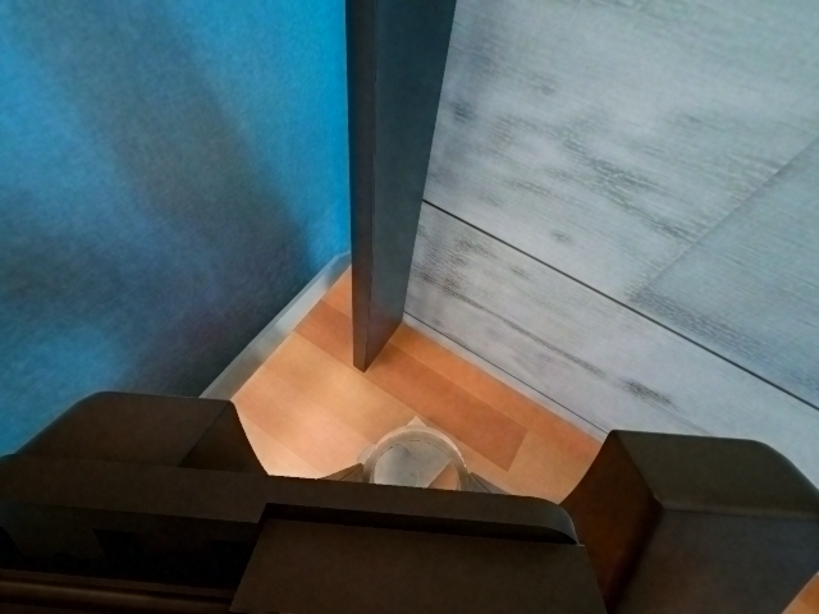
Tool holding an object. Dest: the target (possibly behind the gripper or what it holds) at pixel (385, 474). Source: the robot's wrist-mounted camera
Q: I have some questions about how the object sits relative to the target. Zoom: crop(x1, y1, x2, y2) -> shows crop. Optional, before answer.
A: crop(300, 360, 510, 570)
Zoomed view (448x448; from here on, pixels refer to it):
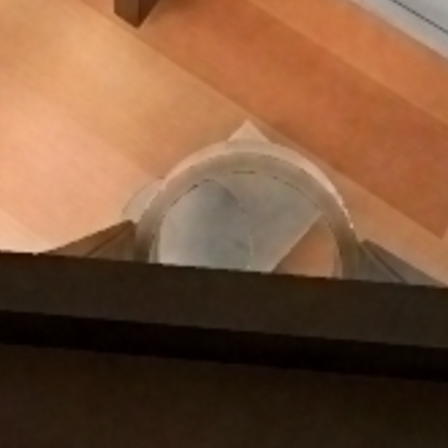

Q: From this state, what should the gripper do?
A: Swing the object's back end 6 degrees right and 20 degrees toward the top of the picture, pivoting on its bottom. Shift the object 11.4 mm left and 2.7 mm toward the top of the picture. Then guide it straight on.

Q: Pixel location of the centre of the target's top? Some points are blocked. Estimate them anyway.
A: [183, 243]

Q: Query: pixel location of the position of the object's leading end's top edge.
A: [244, 138]

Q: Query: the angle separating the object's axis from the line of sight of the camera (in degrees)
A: 15 degrees

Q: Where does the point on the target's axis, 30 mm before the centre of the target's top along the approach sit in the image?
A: [187, 226]

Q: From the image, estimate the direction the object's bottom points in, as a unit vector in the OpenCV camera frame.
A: [0.03, 0.14, 0.99]

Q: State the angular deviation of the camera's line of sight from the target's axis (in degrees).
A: 6 degrees

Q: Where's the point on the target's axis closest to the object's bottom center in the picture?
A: [186, 233]

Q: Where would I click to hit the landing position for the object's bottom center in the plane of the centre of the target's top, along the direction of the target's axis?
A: [237, 258]
